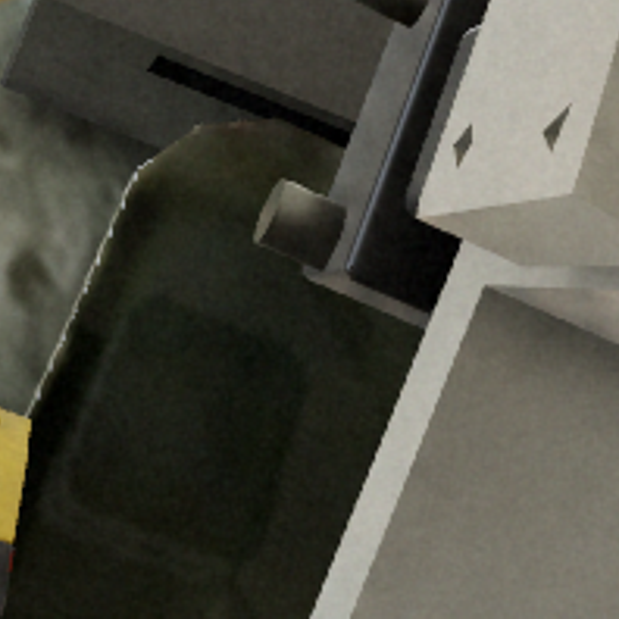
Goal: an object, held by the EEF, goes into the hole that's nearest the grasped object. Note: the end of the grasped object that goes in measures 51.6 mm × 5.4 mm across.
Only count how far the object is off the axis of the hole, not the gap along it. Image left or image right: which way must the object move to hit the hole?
Image left
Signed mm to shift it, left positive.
5.4 mm
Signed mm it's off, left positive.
-5.4 mm
